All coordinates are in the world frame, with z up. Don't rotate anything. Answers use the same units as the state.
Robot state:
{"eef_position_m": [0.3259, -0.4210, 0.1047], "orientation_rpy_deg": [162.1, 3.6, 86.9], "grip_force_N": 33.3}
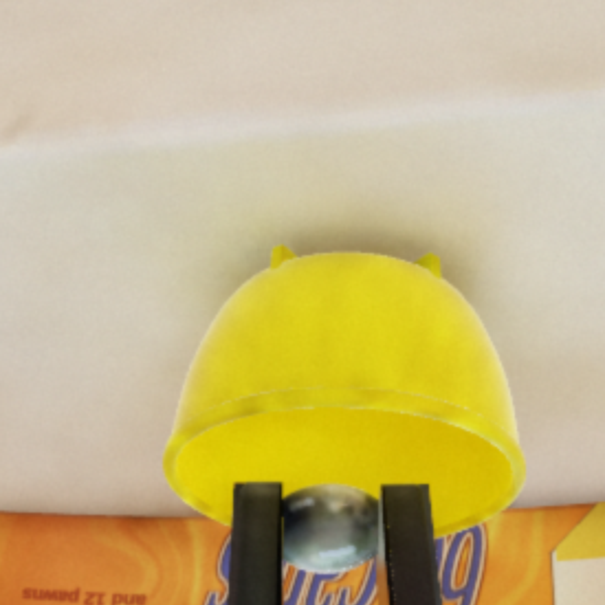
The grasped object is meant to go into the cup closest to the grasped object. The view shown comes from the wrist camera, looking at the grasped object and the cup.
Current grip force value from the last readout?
33.3 N
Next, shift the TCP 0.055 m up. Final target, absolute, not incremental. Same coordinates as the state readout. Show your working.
Now at [0.3259, -0.4210, 0.1047]
Move by [0.0000, 0.0000, 0.0550]
x: 0.3259 + 0.0000 = 0.3259
y: -0.4210 + 0.0000 = -0.4210
z: 0.1047 + 0.0550 = 0.1597
=> [0.3259, -0.4210, 0.1597]
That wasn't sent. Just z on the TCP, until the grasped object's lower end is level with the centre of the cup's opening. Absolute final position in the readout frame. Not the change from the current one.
[0.3259, -0.4210, 0.0997]
